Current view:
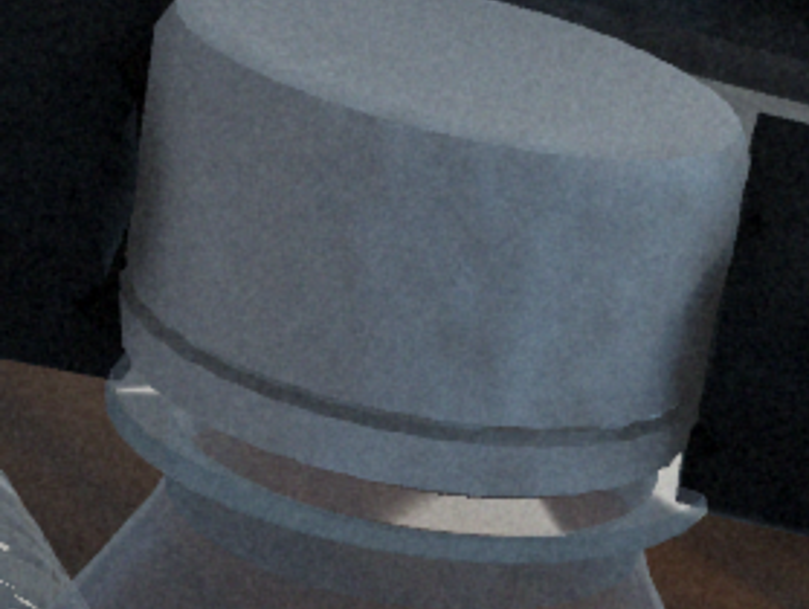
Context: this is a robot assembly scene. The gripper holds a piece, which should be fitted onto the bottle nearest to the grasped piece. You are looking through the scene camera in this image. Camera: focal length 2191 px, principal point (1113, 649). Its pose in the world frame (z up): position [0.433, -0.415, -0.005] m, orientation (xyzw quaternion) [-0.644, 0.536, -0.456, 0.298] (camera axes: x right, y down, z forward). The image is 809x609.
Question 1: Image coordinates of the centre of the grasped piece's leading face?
(420, 373)
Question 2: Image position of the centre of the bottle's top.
(429, 399)
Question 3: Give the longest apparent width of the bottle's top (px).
614
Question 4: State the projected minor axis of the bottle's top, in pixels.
216
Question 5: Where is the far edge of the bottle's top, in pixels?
(443, 303)
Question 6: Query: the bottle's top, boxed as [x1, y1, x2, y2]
[111, 291, 719, 525]
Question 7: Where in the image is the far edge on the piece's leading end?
(434, 281)
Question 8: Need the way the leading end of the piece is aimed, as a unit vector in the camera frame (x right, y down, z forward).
[-0.28, 0.87, 0.42]
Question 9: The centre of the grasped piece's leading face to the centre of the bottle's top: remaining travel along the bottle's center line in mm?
1.3 mm
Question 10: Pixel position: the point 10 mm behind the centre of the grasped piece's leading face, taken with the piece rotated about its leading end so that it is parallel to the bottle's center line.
(445, 203)
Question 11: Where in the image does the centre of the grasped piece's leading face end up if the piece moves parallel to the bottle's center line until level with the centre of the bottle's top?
(416, 394)
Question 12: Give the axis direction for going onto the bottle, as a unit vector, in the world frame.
[0.00, 0.00, -1.00]
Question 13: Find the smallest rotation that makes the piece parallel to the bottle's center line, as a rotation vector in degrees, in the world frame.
[-1, 1, 0]
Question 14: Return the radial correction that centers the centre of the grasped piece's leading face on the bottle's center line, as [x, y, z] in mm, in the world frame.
[-0.2, -0.8, 0.0]
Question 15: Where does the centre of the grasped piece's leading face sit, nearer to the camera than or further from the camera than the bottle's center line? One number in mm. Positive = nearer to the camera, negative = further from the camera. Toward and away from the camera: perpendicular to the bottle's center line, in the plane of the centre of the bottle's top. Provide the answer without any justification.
-0.4
